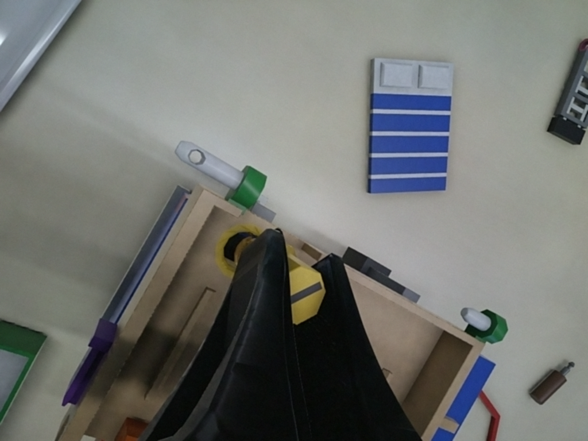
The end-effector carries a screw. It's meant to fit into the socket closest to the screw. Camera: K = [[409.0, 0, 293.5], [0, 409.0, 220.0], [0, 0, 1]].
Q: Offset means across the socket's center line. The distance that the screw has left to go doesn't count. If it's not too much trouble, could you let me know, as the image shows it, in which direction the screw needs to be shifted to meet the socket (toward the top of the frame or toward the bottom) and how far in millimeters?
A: Toward the bottom of the frame, 1.2 mm
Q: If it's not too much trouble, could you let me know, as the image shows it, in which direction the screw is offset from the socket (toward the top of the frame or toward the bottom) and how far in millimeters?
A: Toward the top of the frame, 1.2 mm
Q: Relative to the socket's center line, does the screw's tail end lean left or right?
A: right
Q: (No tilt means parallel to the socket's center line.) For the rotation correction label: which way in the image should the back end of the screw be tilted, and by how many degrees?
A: Left, 5°
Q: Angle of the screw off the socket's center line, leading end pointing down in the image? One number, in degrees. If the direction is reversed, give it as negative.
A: -1
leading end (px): (252,255)
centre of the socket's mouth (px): (244,252)
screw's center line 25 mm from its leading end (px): (271,271)
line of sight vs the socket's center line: 18 deg
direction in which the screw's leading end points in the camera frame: [-0.39, -0.18, 0.90]
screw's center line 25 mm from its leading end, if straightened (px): (265,271)
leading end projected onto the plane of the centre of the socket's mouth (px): (247,249)
